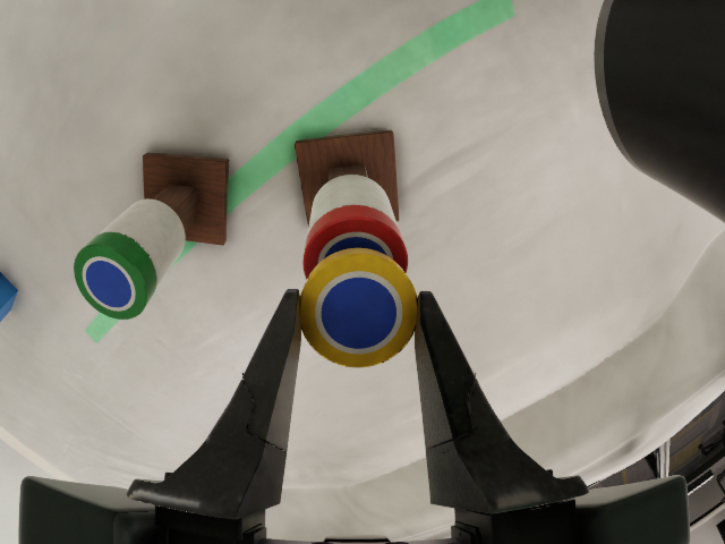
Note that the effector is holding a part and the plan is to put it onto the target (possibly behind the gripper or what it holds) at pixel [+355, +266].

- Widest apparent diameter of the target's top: 106 px
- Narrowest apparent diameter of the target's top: 91 px

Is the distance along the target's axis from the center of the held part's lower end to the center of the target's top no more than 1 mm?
No
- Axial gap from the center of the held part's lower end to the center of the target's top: 12.8 mm
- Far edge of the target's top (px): [359, 309]
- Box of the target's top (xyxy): [302, 217, 408, 308]

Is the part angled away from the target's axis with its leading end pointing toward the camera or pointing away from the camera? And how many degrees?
Away, 19.4°
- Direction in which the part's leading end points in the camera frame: [-0.04, -0.21, 0.98]
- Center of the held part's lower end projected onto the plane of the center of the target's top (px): [356, 283]

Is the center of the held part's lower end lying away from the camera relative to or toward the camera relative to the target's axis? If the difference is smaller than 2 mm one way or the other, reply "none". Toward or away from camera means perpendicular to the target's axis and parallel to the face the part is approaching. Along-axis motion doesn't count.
Away

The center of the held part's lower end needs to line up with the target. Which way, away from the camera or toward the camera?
Toward
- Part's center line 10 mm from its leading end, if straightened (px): [359, 320]
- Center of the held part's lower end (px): [357, 302]
